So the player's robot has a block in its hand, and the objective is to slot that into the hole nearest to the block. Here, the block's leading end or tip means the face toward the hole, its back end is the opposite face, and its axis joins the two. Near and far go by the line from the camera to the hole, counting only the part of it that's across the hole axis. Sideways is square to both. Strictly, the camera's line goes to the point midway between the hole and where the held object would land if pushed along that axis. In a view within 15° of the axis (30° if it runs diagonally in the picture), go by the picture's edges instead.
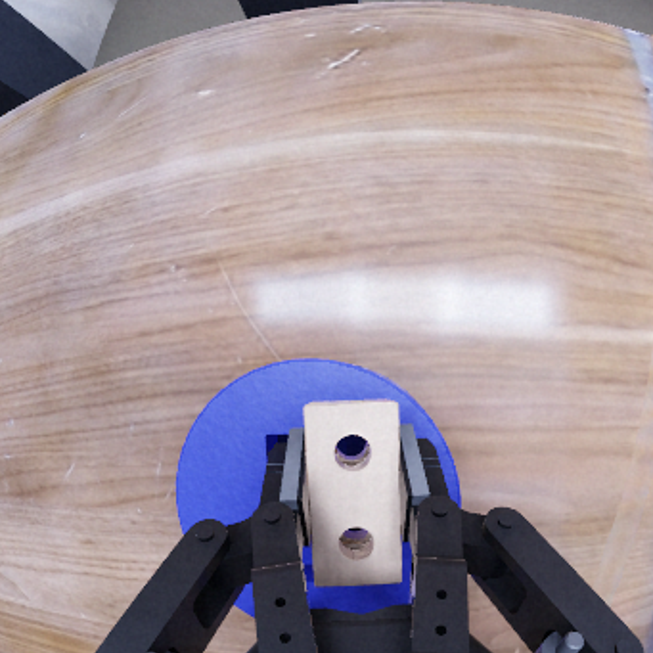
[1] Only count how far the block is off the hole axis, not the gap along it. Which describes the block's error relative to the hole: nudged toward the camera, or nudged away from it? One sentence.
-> It's nudged toward the camera.
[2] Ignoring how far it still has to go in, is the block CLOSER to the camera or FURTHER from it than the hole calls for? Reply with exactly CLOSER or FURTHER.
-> CLOSER
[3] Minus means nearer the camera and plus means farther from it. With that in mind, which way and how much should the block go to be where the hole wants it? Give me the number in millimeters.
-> +21.3 mm
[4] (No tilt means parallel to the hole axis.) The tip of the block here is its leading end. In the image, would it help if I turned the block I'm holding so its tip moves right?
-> Yes
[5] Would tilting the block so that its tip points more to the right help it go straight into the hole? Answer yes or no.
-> yes
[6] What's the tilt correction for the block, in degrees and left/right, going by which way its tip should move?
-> 6° right
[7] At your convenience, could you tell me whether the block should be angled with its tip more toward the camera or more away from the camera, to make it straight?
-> Toward
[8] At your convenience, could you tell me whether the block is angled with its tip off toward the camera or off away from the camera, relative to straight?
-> Away
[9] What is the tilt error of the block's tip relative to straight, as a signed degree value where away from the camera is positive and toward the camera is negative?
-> +5°
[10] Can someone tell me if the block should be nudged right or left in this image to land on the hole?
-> It should be nudged left.
